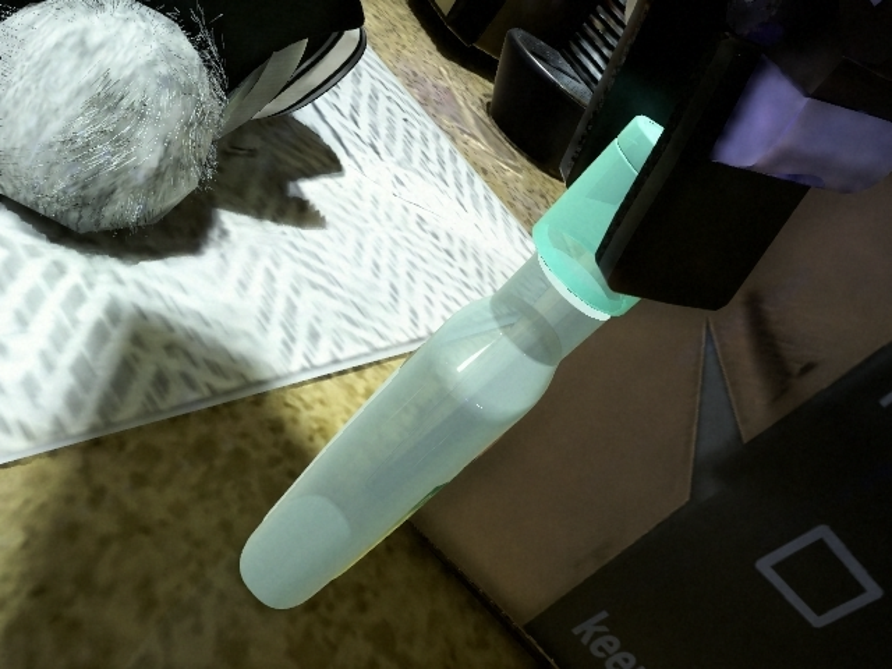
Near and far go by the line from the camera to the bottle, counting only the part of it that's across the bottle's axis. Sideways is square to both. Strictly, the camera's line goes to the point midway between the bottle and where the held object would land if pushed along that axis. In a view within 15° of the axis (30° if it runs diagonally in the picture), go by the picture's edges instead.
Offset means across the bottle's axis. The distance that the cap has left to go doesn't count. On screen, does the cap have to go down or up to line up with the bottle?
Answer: Down
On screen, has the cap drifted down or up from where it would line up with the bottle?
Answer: Up
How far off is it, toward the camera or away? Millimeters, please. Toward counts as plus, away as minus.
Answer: -2.1 mm
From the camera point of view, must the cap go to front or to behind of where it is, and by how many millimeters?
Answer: To front, 2.1 mm
